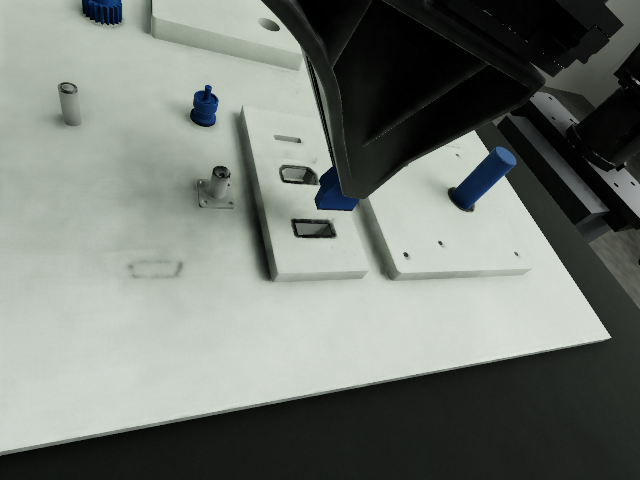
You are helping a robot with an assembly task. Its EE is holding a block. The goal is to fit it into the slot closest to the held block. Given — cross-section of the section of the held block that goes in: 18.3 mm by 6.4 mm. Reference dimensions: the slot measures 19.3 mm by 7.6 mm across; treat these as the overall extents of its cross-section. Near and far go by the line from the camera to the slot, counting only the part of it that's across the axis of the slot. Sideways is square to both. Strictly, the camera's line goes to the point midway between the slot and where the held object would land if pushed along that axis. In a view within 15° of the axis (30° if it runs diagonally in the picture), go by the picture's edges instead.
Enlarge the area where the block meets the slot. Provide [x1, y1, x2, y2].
[270, 160, 370, 260]
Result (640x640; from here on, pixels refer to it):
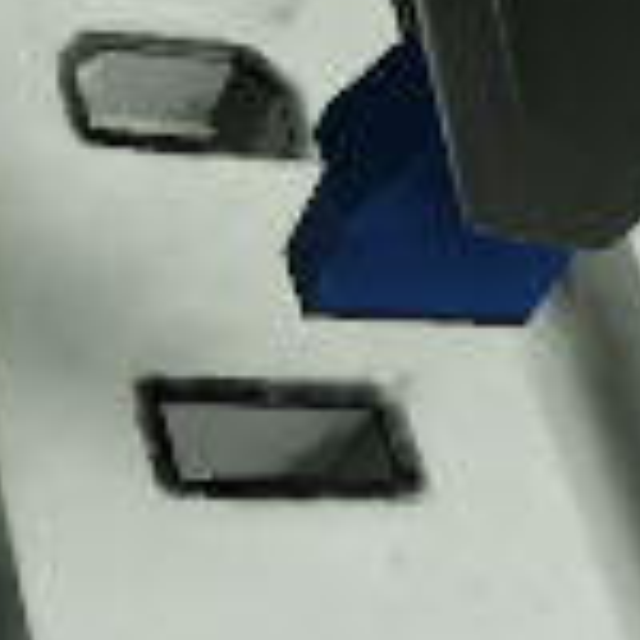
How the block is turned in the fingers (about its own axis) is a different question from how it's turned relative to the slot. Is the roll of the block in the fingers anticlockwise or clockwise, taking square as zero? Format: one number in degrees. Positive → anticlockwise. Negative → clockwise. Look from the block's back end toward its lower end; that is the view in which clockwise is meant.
-2.0
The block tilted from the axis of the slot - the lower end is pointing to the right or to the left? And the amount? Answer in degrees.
Right, 1.7°
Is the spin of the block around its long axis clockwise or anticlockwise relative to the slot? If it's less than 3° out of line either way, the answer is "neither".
neither
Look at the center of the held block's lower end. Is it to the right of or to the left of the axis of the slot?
Right
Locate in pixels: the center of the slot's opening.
(282, 439)
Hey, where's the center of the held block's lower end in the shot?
(405, 289)
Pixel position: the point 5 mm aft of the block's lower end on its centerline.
(431, 244)
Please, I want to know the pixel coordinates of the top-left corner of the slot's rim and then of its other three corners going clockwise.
(159, 397), (378, 404), (403, 481), (179, 477)
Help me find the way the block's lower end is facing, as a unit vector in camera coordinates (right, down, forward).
[-0.34, 0.57, 0.74]
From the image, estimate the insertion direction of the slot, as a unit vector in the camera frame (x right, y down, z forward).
[-0.37, 0.56, 0.74]
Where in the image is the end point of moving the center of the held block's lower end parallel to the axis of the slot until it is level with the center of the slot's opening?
(310, 440)
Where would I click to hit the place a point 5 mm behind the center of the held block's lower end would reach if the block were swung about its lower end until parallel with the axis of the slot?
(433, 245)
